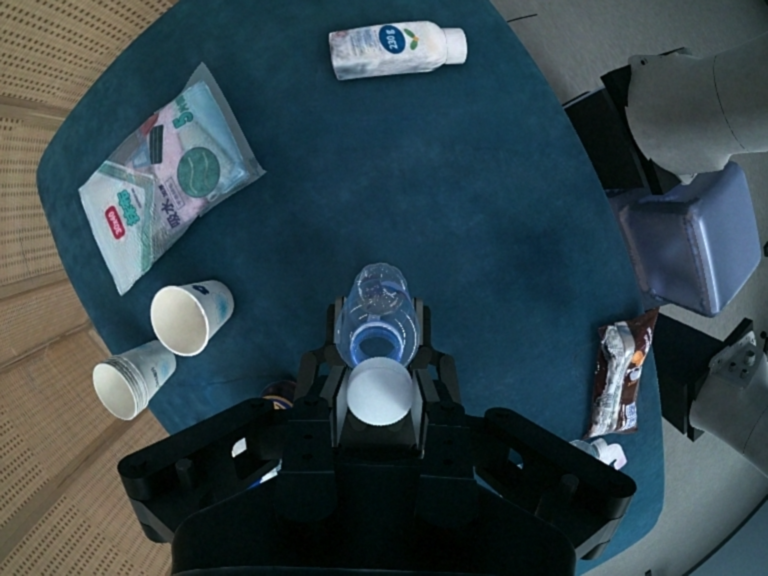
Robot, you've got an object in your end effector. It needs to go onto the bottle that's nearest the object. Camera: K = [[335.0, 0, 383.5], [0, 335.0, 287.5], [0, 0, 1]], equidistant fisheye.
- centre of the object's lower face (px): [380, 386]
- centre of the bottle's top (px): [376, 356]
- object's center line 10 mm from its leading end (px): [379, 395]
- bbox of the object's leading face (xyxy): [347, 356, 412, 414]
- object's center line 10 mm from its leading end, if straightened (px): [379, 397]
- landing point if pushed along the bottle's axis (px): [380, 361]
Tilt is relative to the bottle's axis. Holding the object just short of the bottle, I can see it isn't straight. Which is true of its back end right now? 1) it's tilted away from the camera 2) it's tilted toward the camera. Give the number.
2
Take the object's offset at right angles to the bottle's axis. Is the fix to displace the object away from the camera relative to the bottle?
No
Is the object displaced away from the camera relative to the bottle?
Yes
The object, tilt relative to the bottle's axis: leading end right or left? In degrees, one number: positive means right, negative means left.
+0.6
